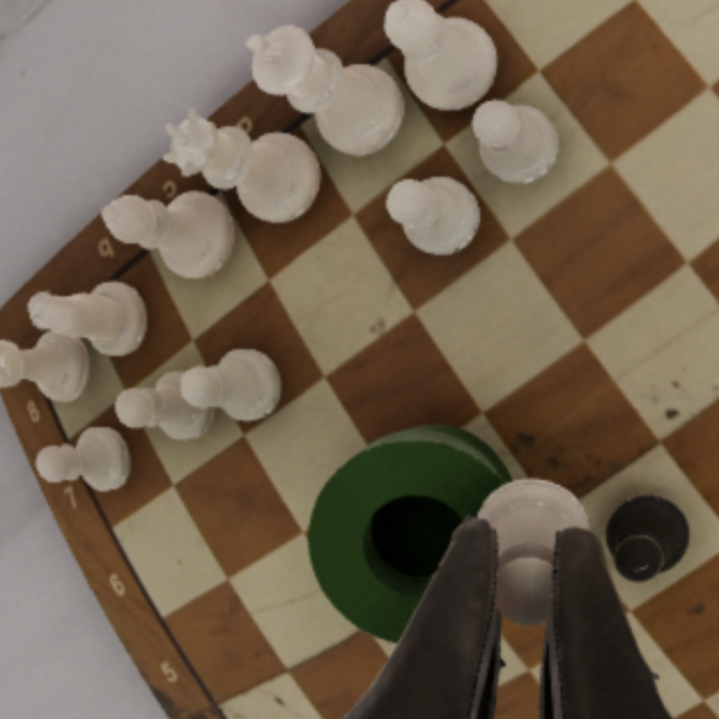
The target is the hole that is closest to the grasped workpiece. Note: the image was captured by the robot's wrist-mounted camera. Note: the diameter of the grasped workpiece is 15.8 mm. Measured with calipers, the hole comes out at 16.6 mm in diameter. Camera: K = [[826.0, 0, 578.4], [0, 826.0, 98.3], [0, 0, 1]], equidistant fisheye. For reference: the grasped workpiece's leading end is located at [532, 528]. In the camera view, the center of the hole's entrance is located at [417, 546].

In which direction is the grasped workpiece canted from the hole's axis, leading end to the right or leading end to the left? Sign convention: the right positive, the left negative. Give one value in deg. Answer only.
7.3
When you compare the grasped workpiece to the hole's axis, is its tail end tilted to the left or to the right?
Left
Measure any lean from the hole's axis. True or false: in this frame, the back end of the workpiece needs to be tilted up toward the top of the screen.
True
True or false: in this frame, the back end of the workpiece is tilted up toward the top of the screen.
False
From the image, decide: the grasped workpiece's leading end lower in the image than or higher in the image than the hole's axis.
Higher
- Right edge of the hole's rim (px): [471, 548]
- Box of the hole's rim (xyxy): [363, 495, 471, 596]
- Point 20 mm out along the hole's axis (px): [412, 575]
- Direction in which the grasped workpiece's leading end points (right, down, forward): [-0.03, 0.11, 0.99]
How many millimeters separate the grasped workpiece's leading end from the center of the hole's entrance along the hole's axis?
Unclear from nearly end-on: roughly 0 to 15 mm. A look from the side would settle it.
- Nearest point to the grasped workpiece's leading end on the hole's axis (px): [414, 562]
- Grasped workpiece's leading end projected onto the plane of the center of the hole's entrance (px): [524, 516]
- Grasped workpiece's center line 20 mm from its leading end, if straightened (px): [550, 556]
